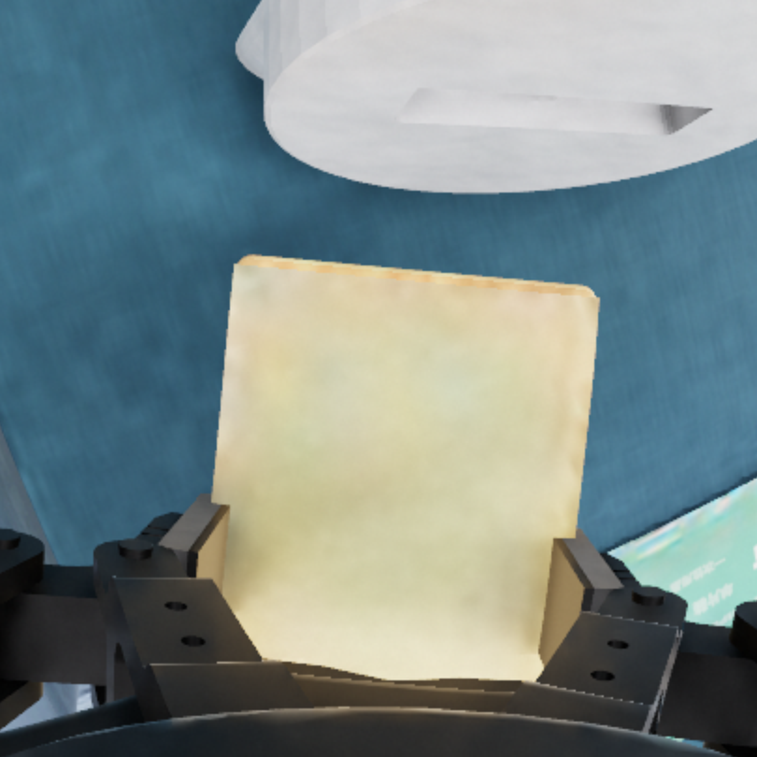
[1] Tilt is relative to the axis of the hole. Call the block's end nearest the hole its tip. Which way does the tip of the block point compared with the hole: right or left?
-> Right

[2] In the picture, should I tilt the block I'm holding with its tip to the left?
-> Yes

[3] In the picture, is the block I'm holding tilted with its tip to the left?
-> No

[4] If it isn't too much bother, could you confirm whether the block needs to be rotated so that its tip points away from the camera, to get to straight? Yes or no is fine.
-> Yes

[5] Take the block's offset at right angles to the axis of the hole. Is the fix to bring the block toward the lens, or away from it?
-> Away from the lens, 12 mm.

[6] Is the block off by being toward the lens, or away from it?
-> Toward the lens, 12 mm.

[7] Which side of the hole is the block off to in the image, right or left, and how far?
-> Left, 31 mm

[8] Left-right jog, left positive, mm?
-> -31 mm
